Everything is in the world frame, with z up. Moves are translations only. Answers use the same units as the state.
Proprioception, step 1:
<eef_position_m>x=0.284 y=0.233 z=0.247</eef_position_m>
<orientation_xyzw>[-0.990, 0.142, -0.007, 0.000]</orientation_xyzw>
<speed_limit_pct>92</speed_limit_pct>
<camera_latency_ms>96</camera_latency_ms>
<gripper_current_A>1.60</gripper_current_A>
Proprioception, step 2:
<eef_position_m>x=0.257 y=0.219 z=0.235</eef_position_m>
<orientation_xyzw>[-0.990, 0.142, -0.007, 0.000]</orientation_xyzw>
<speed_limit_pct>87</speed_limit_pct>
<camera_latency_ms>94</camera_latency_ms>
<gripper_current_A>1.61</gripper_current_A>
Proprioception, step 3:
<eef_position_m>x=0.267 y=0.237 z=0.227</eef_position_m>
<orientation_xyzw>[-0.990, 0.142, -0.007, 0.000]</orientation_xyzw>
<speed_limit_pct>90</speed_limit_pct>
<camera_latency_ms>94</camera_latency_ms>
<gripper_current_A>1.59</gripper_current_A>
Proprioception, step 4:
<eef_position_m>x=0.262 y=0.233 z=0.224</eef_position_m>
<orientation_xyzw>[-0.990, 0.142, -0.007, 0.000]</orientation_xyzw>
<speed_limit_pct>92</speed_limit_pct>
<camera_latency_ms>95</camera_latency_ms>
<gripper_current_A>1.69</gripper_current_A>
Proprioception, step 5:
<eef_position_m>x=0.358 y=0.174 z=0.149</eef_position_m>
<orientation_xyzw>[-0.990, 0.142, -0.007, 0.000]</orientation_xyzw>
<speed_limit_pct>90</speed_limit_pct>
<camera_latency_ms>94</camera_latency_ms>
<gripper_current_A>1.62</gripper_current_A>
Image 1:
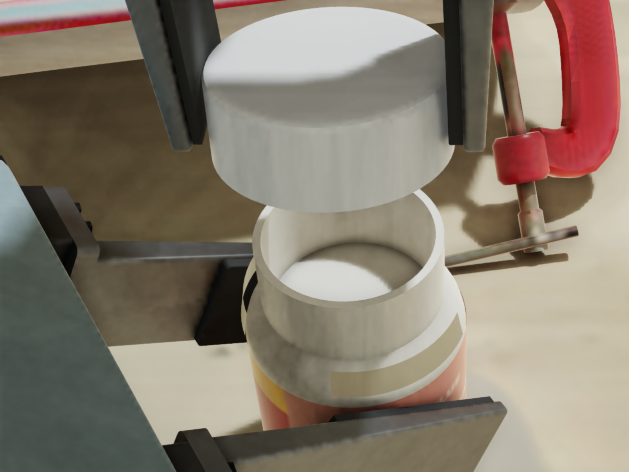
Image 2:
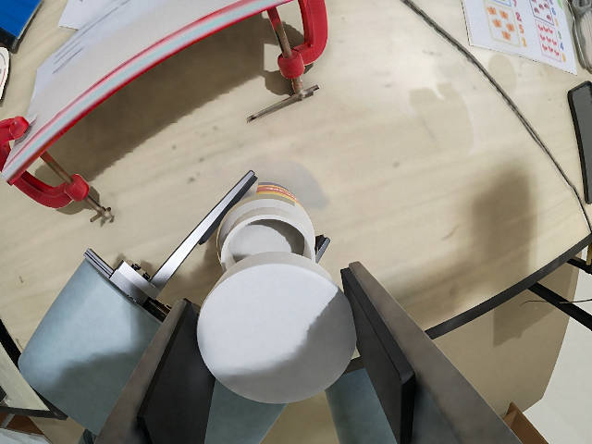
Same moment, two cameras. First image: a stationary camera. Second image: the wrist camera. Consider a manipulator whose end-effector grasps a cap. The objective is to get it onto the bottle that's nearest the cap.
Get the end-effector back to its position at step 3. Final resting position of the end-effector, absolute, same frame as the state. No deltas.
x=0.267 y=0.237 z=0.227
